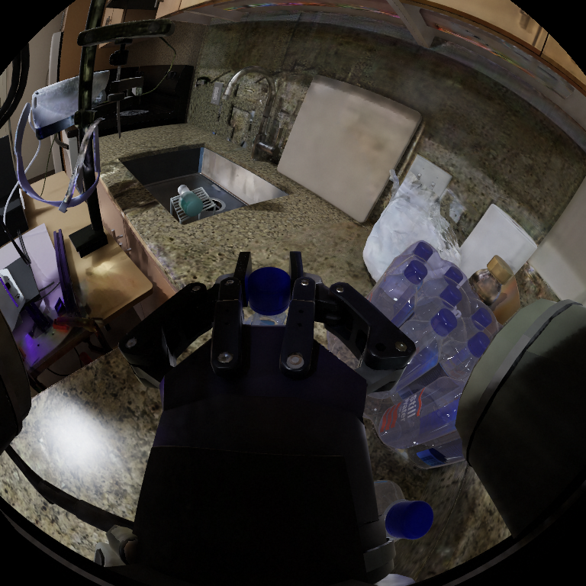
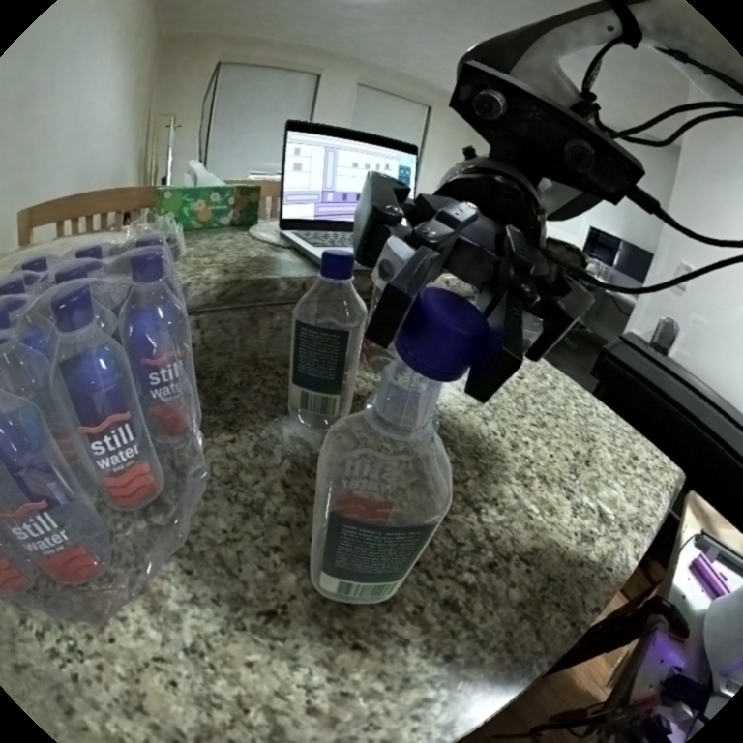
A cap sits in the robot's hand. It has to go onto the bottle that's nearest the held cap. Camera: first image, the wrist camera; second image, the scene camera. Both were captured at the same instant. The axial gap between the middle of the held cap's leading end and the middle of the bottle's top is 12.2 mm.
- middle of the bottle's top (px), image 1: [271, 314]
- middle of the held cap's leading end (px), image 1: [269, 300]
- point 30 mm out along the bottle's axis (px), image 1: [281, 286]
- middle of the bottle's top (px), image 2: [413, 375]
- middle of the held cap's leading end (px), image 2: [430, 352]
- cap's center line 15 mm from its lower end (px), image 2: [449, 321]
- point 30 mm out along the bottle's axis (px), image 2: [432, 303]
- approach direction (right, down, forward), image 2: [-0.17, 0.83, 0.53]
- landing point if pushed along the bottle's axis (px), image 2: [422, 380]
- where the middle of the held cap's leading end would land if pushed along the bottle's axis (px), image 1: [265, 311]
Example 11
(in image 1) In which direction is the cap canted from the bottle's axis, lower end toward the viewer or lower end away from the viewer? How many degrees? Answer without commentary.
toward, 4°
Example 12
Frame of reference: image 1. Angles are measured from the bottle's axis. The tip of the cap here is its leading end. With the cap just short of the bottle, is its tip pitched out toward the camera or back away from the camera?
Out toward the camera
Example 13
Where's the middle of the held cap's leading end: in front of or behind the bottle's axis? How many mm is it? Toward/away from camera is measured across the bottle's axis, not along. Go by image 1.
behind, 0.8 mm
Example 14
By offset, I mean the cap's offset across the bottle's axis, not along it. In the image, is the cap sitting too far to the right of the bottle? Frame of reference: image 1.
No
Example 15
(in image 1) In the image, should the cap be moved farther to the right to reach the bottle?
Yes
